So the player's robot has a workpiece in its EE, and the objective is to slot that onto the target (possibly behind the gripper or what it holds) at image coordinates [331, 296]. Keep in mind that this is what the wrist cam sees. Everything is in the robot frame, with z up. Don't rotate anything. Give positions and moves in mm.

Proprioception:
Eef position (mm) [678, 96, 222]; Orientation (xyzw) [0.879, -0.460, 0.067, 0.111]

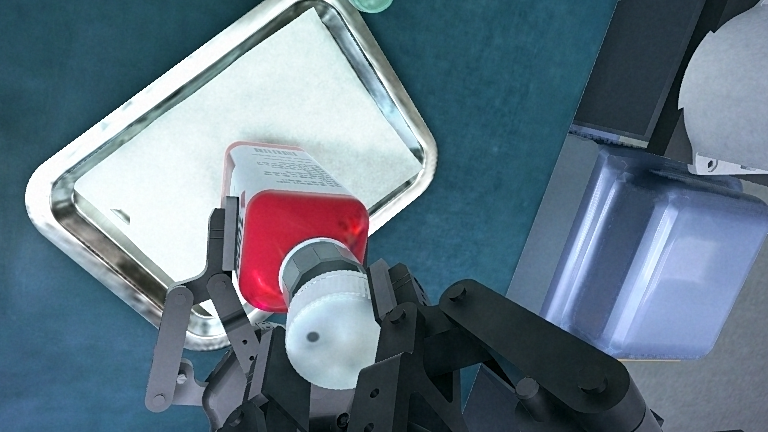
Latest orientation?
[0.879, -0.460, 0.067, 0.111]
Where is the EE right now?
[678, 96, 222]
